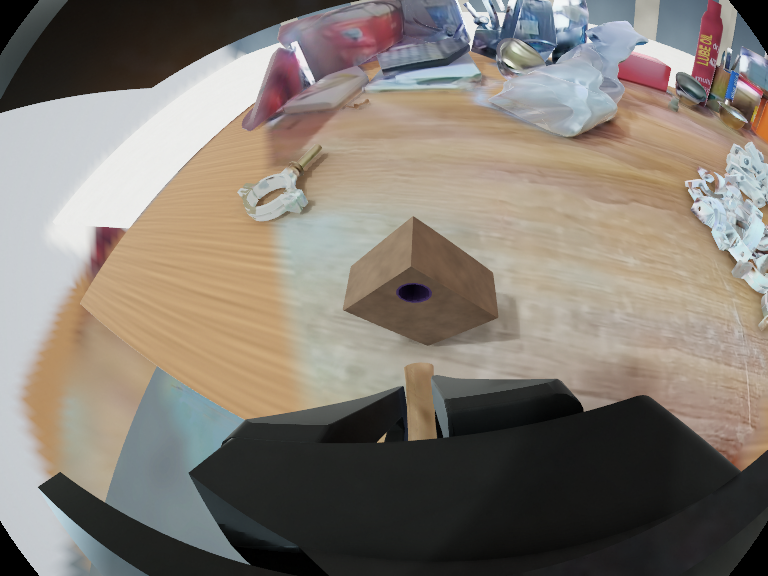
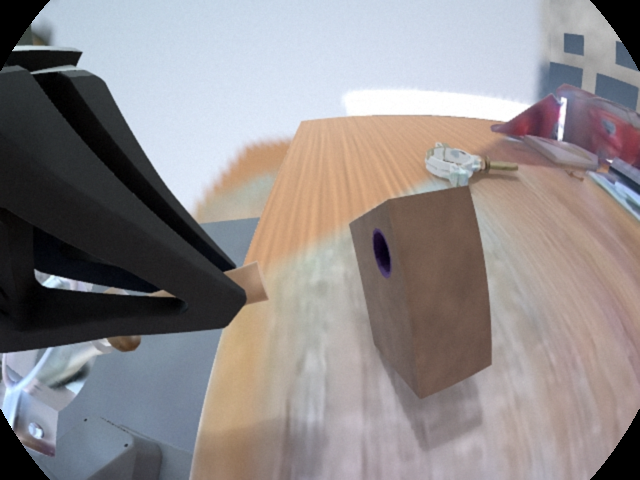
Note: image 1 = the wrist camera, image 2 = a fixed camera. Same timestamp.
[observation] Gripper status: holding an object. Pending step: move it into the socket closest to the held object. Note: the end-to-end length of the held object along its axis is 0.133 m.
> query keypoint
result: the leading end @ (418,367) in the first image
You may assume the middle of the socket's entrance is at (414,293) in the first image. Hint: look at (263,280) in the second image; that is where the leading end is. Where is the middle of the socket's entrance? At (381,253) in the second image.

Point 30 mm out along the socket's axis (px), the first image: (410,354)
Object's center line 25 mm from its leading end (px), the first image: (422,430)
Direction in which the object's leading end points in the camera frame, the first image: [-0.02, -0.82, 0.56]
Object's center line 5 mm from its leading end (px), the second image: (247,285)
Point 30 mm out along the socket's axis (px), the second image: (289,274)
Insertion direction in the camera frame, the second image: [0.97, -0.21, 0.08]
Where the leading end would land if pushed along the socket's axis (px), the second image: (387,252)
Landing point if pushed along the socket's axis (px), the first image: (421,288)
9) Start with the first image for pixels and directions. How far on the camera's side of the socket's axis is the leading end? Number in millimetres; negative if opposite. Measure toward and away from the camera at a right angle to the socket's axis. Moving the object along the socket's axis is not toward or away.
4.6
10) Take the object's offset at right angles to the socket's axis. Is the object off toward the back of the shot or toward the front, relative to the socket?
Toward the front
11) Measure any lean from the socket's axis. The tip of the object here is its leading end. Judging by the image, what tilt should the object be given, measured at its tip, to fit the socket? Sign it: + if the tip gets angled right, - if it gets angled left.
7°
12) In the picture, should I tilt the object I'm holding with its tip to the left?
No
